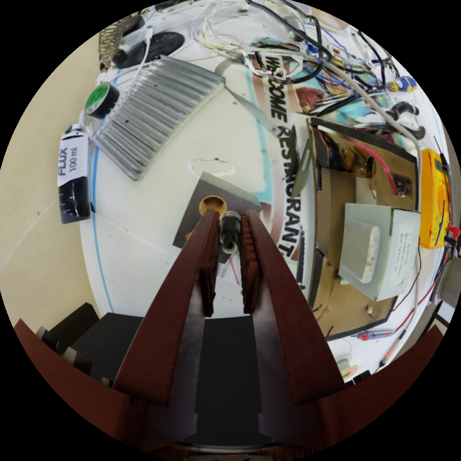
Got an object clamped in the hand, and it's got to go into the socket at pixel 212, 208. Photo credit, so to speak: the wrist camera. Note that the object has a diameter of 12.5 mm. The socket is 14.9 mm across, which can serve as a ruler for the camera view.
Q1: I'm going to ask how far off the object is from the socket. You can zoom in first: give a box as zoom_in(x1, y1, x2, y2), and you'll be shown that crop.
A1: zoom_in(170, 190, 270, 290)
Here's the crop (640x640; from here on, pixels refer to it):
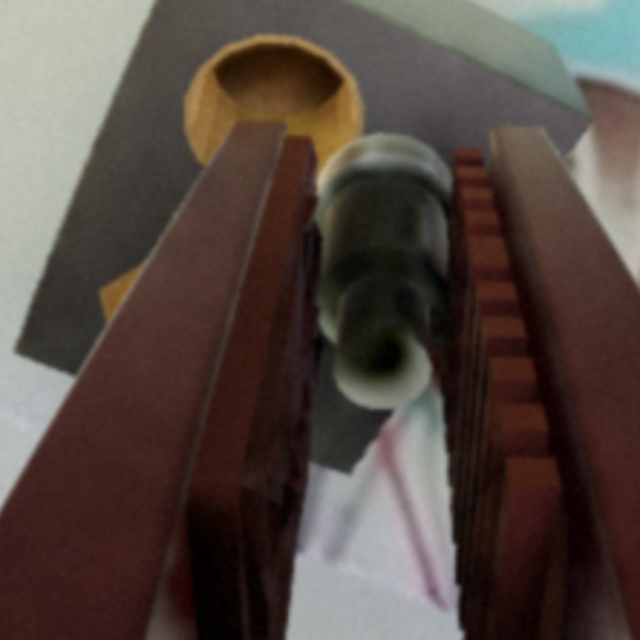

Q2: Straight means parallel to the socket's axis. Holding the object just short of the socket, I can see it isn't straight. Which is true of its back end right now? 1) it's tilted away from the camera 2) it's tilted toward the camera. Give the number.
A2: 2

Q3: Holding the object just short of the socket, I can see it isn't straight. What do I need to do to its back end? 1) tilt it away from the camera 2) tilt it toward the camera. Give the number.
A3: 1

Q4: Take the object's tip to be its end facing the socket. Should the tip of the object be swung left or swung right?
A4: It should be swung left.

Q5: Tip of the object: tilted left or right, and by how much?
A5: Right by 3.6°

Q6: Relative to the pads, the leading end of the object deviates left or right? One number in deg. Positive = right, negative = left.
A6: 0.3

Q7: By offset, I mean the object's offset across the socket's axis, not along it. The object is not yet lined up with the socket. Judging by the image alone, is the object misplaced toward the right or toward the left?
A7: Toward the right

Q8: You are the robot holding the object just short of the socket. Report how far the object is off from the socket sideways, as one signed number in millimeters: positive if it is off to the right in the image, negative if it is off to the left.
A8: +10.2 mm

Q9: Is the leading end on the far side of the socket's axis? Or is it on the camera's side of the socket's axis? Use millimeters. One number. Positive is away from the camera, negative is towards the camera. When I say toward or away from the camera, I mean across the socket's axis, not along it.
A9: 6.3

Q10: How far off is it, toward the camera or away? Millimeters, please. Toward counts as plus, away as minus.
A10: -6.3 mm

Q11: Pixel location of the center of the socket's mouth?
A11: [273, 119]

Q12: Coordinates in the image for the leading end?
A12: [386, 192]

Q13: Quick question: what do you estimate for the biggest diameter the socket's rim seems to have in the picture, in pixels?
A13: 166 px

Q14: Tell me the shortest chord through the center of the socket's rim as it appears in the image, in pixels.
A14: 148 px

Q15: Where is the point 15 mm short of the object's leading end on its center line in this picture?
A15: [384, 275]

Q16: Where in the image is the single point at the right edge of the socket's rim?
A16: [357, 118]

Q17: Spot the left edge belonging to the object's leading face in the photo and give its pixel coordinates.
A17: [316, 191]

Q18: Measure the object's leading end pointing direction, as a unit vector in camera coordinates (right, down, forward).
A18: [0.01, -0.49, 0.87]

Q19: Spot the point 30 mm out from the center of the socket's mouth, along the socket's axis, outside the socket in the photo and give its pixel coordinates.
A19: [255, 312]

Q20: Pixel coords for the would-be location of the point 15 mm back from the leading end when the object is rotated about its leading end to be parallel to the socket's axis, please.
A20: [395, 284]

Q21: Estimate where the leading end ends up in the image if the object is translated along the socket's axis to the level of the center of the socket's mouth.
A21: [384, 178]
